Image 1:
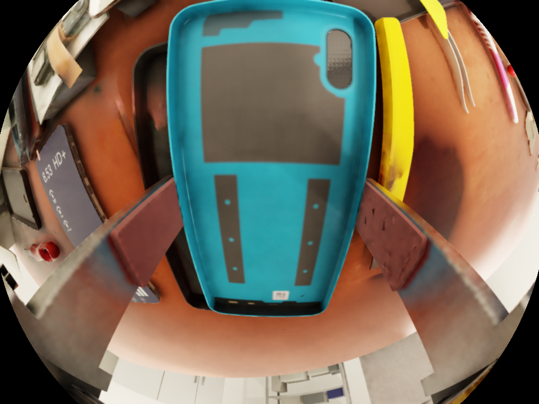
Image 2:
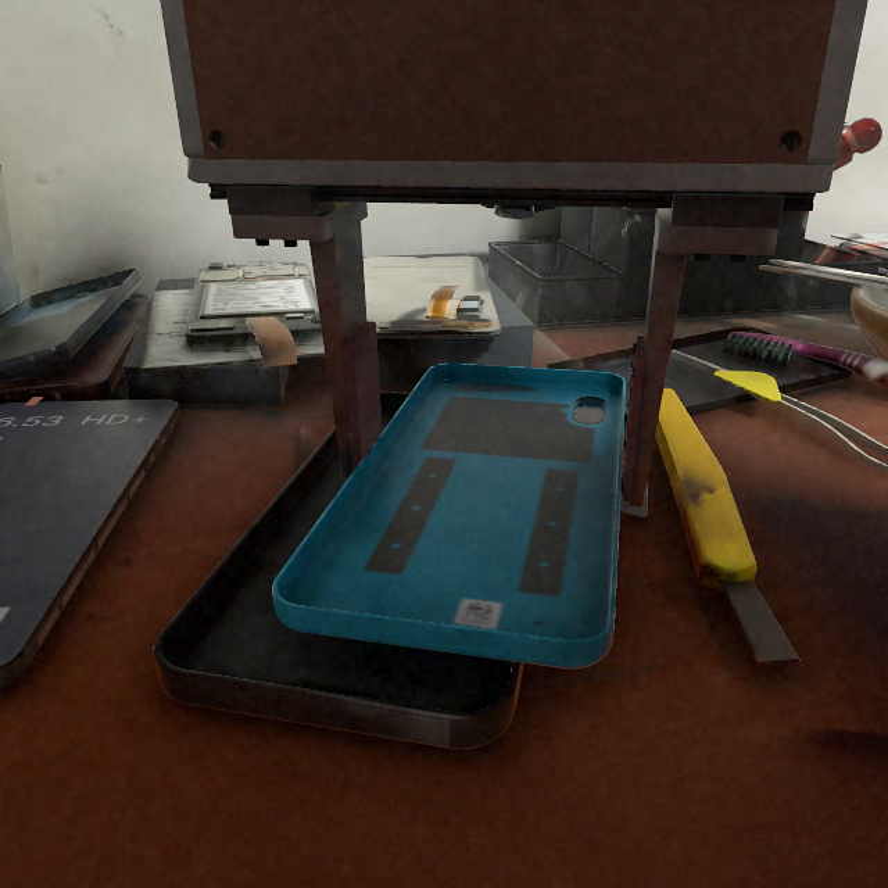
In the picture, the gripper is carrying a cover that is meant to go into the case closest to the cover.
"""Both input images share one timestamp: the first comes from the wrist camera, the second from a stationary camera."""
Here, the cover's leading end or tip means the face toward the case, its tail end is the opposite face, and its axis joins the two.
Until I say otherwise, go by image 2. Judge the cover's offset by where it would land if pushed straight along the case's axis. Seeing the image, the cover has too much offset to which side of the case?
The right
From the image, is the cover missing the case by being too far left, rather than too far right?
No
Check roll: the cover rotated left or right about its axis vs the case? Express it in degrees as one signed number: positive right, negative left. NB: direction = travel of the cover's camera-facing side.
-1
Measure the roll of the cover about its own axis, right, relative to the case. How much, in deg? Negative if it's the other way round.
-1
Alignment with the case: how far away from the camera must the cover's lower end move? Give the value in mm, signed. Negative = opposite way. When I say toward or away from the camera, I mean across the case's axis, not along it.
-6.9
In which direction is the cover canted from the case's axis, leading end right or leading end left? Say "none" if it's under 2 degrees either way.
none
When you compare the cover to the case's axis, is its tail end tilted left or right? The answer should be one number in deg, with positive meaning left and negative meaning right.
+1
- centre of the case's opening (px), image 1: (222, 217)
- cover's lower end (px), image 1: (269, 197)
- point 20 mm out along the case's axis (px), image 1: (212, 242)
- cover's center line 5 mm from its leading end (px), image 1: (269, 202)
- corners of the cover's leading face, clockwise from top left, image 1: (181, 18), (363, 21), (321, 304), (213, 302)
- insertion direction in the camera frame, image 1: [-0.01, -0.43, 0.90]
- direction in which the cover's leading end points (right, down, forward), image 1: [0.01, -0.43, 0.90]
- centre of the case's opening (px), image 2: (412, 498)
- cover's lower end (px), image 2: (492, 480)
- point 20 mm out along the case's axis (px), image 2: (411, 438)
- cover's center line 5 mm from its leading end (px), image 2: (492, 466)
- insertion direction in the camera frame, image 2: [0.00, 0.91, 0.42]
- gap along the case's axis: 2.6 mm
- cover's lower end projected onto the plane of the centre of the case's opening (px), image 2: (492, 488)
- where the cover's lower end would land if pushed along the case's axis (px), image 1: (269, 194)
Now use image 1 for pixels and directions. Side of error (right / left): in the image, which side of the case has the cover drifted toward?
Right
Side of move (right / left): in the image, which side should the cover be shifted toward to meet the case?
Left
